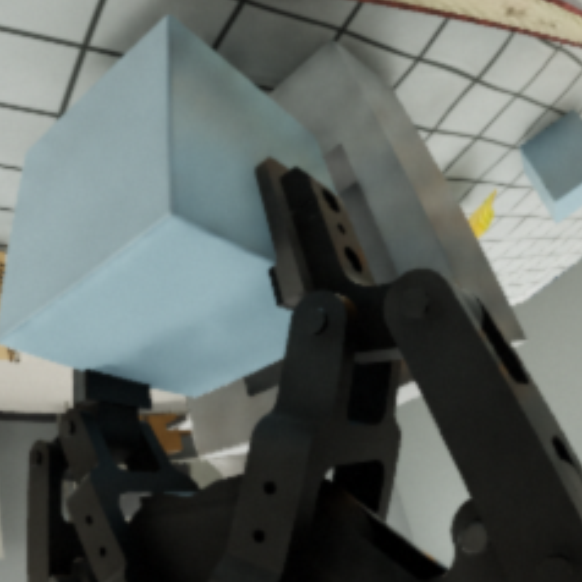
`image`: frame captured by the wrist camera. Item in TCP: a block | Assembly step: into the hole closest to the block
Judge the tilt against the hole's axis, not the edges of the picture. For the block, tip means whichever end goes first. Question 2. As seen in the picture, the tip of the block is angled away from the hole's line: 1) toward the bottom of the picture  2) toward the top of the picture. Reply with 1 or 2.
1

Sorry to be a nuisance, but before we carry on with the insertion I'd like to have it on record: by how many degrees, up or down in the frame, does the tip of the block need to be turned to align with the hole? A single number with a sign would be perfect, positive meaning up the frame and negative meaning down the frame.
+8.6°

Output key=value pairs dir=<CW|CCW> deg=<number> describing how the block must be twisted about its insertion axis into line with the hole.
dir=CW deg=1.9
